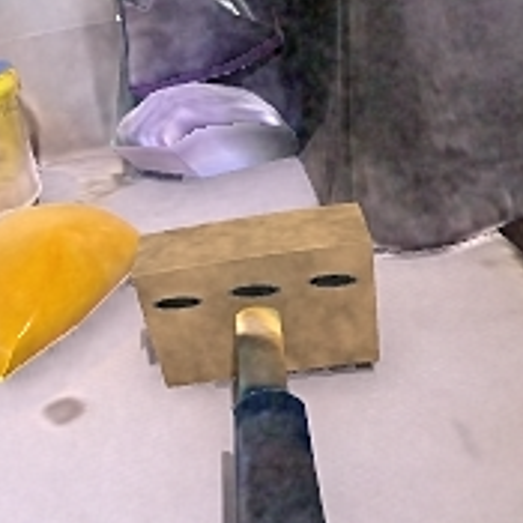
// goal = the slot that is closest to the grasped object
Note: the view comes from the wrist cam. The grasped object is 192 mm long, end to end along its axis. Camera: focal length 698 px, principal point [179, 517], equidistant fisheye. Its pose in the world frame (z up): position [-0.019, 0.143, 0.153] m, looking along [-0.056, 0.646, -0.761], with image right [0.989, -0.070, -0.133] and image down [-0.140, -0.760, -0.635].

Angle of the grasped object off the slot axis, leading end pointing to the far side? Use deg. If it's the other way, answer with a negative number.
3
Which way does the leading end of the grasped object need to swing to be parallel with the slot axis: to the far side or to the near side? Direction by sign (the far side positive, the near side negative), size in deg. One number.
-3
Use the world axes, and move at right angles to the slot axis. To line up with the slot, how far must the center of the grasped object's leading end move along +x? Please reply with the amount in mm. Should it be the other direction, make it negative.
0
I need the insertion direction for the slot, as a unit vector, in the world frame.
[0.12, 0.99, 0.00]
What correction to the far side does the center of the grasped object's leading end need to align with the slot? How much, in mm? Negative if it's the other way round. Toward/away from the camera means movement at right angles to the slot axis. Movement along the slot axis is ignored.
-5
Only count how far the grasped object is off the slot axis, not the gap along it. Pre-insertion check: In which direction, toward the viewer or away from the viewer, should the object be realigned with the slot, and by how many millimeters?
Toward the viewer, 5 mm
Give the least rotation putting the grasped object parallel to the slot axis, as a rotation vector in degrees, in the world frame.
[3, 0, -1]
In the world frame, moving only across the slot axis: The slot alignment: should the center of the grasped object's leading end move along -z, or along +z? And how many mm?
+z, 5 mm
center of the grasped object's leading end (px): [257, 307]
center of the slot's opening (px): [254, 291]
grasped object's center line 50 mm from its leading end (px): [266, 405]
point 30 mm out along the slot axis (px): [258, 348]
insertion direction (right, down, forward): [0.05, -0.77, 0.64]
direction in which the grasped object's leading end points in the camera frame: [0.04, -0.73, 0.68]
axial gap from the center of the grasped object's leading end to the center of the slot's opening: 2 mm
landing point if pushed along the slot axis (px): [256, 303]
